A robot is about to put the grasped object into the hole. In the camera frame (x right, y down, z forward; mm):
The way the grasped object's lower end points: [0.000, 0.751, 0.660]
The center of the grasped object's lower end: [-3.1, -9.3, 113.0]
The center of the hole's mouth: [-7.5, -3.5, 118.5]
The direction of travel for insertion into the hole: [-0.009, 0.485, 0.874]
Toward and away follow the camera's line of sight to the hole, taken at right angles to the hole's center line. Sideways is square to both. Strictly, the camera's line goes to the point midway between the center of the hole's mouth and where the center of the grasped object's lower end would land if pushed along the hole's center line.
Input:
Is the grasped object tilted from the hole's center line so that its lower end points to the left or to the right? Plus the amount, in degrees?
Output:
left, 1 degree
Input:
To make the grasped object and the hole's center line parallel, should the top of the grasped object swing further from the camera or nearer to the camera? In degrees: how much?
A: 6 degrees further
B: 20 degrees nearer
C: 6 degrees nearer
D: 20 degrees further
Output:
B
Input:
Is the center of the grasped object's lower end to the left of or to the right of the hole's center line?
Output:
right
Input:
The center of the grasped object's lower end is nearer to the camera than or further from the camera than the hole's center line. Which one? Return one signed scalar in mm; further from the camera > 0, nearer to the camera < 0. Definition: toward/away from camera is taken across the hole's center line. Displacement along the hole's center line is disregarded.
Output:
2.1
